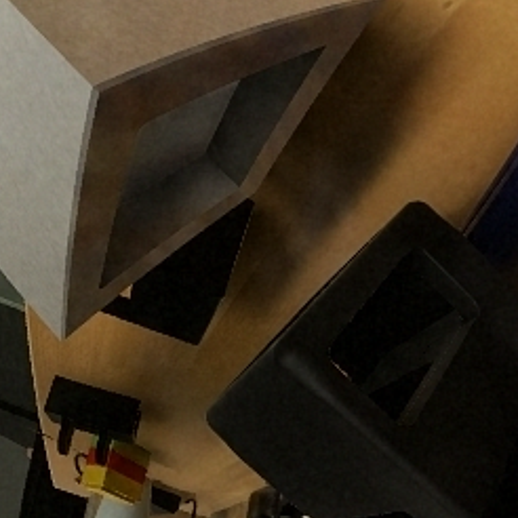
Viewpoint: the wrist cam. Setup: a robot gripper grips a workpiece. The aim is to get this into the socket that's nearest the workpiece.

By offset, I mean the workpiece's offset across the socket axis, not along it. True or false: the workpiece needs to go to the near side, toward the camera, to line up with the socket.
True

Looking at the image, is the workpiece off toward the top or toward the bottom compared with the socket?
It's off toward the bottom of the image.

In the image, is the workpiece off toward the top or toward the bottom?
Bottom

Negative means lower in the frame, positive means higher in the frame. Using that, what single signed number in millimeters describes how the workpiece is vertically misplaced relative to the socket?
-7 mm
